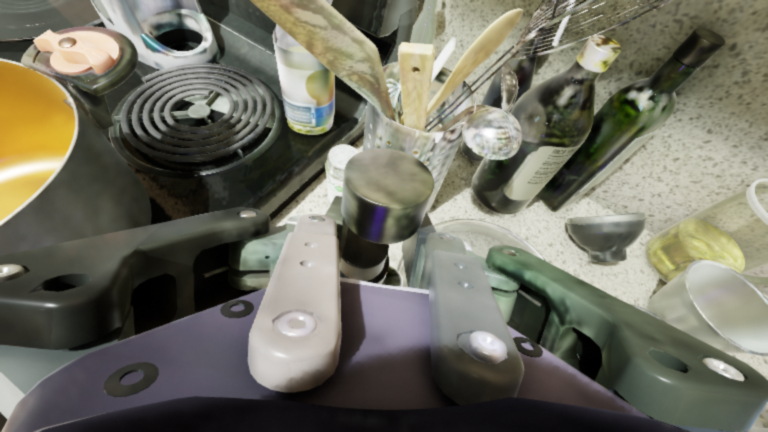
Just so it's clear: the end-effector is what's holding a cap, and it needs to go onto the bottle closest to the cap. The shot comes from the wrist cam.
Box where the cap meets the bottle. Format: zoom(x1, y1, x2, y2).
zoom(310, 150, 490, 330)
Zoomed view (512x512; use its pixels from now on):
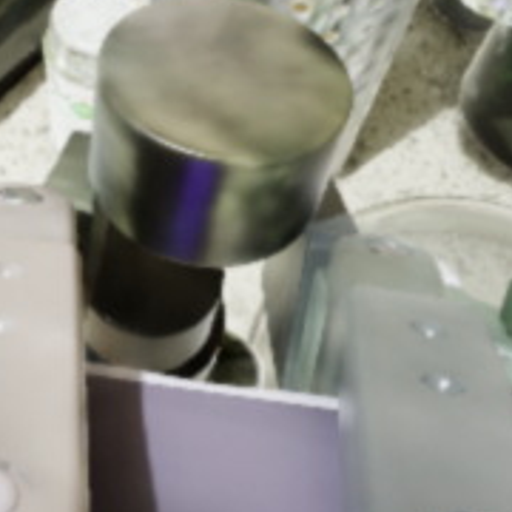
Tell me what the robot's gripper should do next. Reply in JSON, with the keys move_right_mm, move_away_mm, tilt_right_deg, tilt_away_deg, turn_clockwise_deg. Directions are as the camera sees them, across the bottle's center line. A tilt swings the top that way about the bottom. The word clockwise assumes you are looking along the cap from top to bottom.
{"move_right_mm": -5.0, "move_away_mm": 4.9, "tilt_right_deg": 0, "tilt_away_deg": -12, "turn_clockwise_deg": 0}
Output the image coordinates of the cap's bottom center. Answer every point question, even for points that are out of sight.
(204, 181)
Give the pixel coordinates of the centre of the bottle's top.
(152, 267)
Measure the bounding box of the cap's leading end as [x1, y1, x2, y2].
[89, 105, 315, 272]
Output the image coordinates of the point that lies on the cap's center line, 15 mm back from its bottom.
(222, 95)
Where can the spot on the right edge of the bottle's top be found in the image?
(225, 281)
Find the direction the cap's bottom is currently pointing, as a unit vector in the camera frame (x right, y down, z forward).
[-0.15, 0.68, 0.72]
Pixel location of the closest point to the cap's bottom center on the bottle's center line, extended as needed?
(172, 144)
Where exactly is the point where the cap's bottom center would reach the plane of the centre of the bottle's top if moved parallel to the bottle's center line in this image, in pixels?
(176, 299)
